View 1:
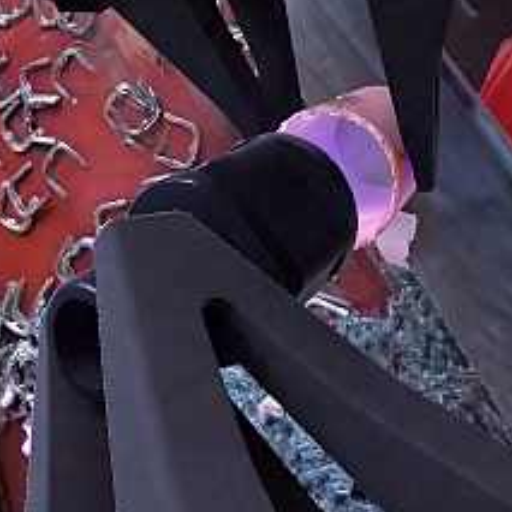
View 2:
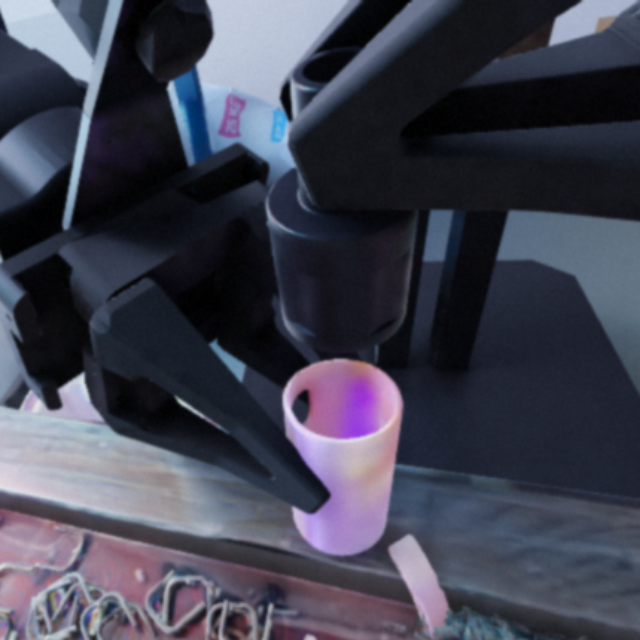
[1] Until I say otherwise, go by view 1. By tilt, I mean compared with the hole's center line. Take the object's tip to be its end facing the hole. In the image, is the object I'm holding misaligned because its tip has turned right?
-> Yes

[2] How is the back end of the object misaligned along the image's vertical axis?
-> Tilted down
